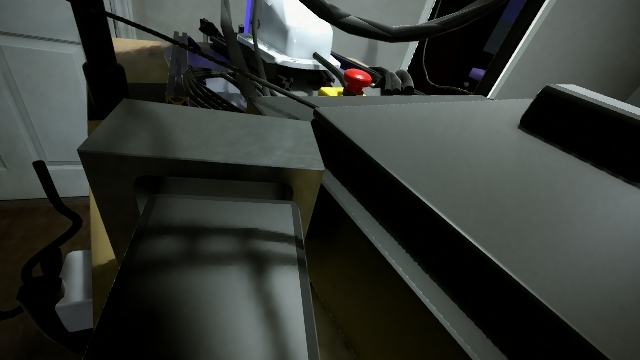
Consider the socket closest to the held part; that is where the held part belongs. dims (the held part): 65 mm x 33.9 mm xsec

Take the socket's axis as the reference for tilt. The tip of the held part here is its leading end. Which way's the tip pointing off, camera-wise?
Toward the camera.

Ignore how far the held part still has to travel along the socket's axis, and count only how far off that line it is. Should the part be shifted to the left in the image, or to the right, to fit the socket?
It should be shifted to the left.

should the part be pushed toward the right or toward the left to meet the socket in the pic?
toward the left
